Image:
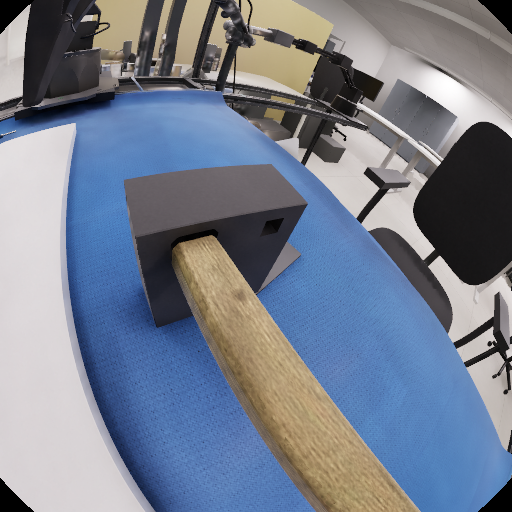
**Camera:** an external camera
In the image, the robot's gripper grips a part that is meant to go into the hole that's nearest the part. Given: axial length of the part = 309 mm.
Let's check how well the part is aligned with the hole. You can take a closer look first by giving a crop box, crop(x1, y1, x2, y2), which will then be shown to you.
crop(130, 140, 420, 430)
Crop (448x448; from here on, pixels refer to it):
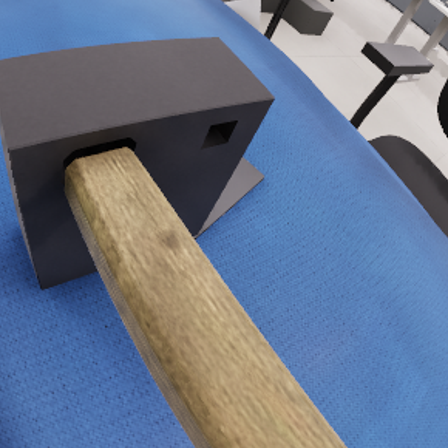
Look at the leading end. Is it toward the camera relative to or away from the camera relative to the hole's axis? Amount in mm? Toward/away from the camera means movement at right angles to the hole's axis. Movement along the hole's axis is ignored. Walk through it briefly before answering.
Leading end at (97, 170), hole at (98, 162)
Gap along the axis ≈ 1.8 mm
Pushed straight in, it lands at (95, 164)
Its miss has a component of 0.3 px toward the camera
Scale that way ≈ 2.49 px/mm
Offset = 0.3 / 2.49 = 0.1 mm
Answer: toward, 0.1 mm
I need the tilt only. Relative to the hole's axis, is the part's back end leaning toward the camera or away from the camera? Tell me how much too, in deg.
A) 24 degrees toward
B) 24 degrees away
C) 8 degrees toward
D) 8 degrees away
C
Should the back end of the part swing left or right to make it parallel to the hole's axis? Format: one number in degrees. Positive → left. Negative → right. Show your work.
Leading end at (97, 170)
50 mm back along its center line: (215, 369)
If it were straight, that would be at (204, 376)
The difference has a component of 12.7 px right
At about 5.72 px/mm, that's 12.7 / 5.72 = 2.2 mm
Its back end leans asin(2.2 / 50) = 3° that way, so its leading end points left
Answer: 3
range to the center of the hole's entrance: 8.5 cm
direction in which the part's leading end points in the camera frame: [-0.51, -0.67, 0.54]
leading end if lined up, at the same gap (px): (101, 168)
